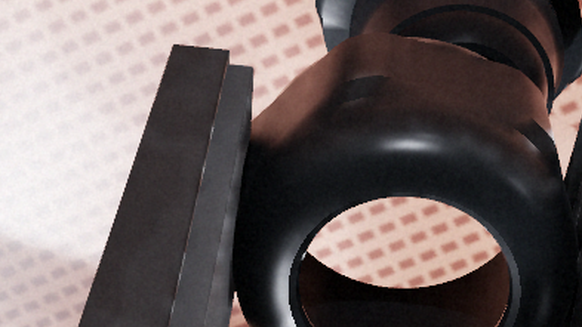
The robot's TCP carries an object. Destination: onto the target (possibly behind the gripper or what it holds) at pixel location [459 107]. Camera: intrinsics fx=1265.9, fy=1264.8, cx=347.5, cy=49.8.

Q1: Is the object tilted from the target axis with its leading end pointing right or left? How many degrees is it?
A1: 0°

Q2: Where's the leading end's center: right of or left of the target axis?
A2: left

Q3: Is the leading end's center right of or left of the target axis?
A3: left

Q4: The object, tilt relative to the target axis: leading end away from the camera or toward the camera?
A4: away

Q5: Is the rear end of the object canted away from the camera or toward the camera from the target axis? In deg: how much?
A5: toward, 2°
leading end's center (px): (403, 174)
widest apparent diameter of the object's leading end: 303 px
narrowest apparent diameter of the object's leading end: 266 px
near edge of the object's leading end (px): (394, 34)
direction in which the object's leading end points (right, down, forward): [0.04, -0.39, 0.92]
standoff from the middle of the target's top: 18 mm
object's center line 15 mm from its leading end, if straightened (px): (403, 241)
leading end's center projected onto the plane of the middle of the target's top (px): (402, 106)
